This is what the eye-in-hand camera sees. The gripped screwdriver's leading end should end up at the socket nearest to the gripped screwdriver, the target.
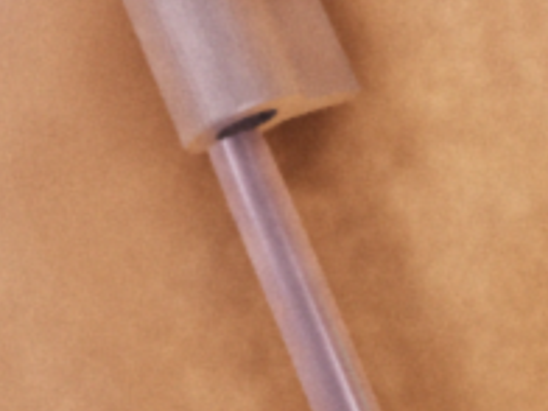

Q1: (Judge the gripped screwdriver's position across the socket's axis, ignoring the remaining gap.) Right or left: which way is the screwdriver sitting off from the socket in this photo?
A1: left

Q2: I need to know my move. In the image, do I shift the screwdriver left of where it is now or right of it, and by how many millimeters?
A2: Right of it, 2 mm
